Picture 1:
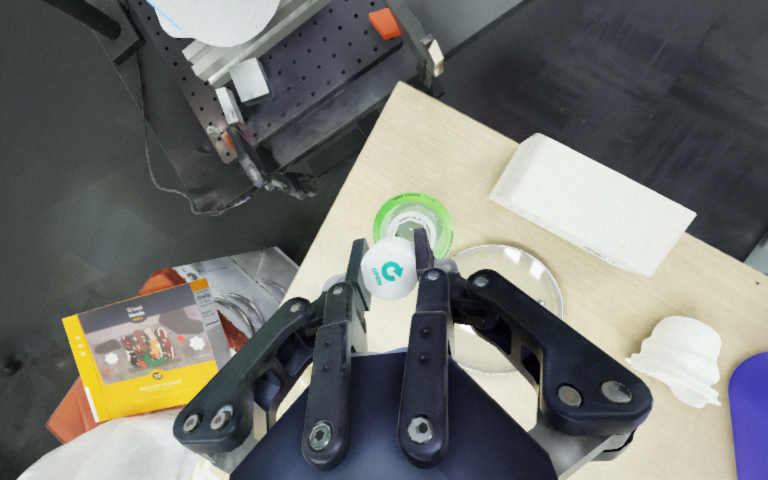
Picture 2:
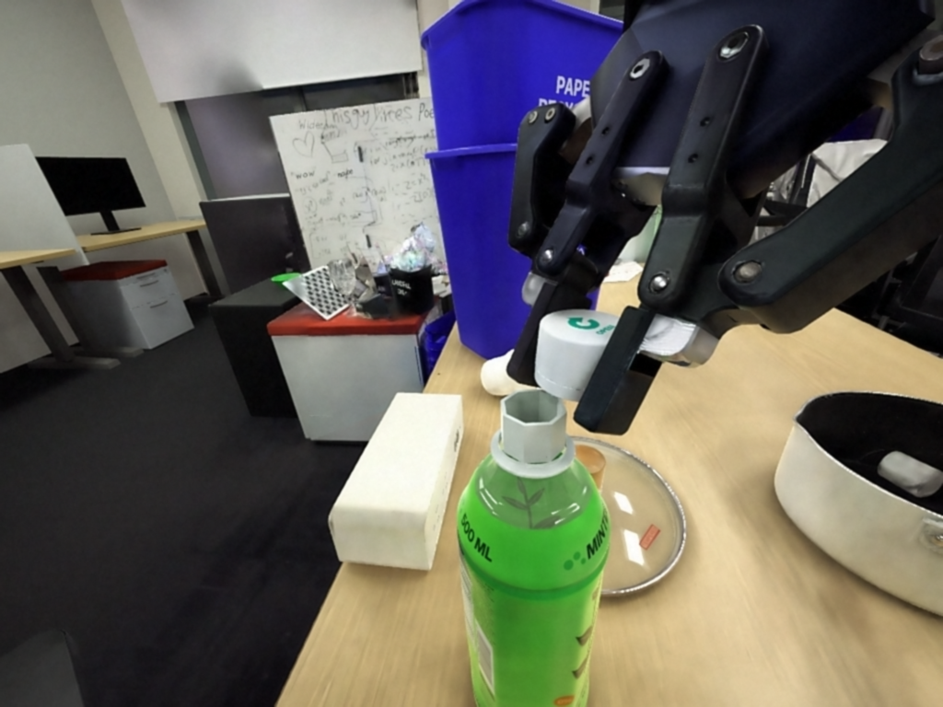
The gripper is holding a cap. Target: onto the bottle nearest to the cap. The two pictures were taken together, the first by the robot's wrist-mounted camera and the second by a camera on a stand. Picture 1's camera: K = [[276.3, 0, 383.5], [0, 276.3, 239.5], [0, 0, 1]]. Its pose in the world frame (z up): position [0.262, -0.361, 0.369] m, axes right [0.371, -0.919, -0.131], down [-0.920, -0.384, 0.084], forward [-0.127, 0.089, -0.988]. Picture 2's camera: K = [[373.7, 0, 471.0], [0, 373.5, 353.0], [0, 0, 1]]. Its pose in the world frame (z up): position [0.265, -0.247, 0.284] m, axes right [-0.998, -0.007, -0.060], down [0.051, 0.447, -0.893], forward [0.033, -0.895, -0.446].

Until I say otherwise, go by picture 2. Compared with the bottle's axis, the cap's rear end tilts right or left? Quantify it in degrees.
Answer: right, 3 degrees
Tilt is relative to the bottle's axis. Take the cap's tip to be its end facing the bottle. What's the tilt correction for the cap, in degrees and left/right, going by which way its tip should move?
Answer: 3° right
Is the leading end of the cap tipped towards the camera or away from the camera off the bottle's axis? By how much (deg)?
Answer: towards, 1 degree
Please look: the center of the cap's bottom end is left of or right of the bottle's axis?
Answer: right
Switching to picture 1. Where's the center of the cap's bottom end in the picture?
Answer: (393, 262)
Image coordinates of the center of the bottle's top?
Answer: (410, 238)
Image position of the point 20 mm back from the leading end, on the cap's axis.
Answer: (389, 271)
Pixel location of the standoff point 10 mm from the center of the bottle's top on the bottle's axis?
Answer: (409, 239)
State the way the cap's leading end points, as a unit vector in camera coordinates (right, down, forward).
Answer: [0.15, -0.14, 0.98]
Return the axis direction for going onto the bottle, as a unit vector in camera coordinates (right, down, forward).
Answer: [0.13, -0.08, 0.99]
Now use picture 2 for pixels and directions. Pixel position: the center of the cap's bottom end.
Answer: (578, 379)
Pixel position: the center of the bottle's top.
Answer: (532, 405)
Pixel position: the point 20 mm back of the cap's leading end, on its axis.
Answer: (586, 325)
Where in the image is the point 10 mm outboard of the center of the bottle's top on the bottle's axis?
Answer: (533, 382)
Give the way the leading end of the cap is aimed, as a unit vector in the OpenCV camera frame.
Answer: [0.00, 0.90, 0.45]
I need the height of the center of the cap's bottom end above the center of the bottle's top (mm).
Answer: 12 mm
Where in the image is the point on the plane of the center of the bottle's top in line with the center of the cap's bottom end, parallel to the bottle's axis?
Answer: (576, 408)
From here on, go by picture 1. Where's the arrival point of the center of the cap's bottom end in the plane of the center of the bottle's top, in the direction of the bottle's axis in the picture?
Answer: (395, 259)
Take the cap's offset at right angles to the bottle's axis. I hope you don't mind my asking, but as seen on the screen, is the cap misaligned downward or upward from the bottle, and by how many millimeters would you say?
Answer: Downward, 13 mm
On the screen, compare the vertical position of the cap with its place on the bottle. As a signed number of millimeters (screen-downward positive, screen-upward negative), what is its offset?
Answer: +13 mm
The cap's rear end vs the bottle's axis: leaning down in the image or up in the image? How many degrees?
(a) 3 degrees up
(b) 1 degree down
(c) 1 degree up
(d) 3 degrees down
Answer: d
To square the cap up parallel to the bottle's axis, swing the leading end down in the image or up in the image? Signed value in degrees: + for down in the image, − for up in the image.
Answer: 3
